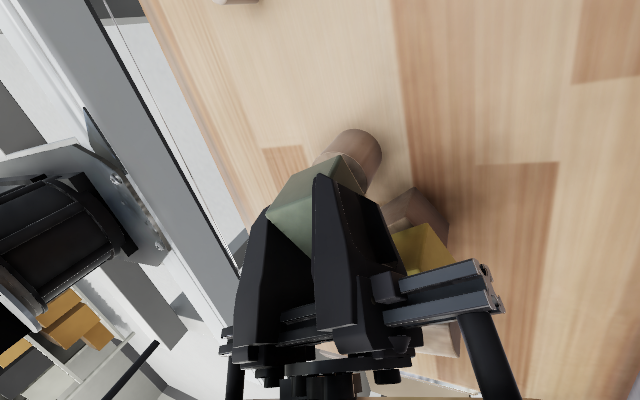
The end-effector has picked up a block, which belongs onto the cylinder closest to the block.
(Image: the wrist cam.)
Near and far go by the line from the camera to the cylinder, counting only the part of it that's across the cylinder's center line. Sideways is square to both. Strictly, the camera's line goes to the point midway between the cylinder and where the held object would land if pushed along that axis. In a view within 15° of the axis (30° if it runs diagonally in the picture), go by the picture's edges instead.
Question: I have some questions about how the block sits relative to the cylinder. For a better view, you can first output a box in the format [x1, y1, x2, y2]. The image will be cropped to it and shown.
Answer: [250, 120, 380, 250]
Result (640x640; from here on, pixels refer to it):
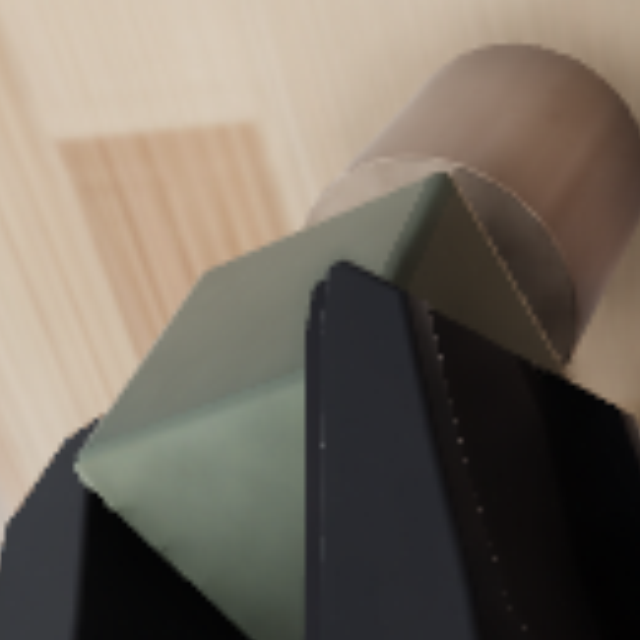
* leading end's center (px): [396, 347]
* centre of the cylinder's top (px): [430, 298]
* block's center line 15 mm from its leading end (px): [351, 453]
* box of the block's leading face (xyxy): [193, 162, 601, 498]
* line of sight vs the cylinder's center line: 37°
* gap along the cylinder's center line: 9 mm
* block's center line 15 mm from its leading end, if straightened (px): [328, 442]
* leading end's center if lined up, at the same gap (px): [394, 348]
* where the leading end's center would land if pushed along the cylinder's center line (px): [432, 297]
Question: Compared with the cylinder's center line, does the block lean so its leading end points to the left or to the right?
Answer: left
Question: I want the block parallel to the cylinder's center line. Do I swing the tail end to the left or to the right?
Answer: left
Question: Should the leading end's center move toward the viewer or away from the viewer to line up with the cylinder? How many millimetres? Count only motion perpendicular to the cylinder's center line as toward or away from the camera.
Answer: 0 mm
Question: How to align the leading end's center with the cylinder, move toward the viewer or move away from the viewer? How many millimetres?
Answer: 0 mm
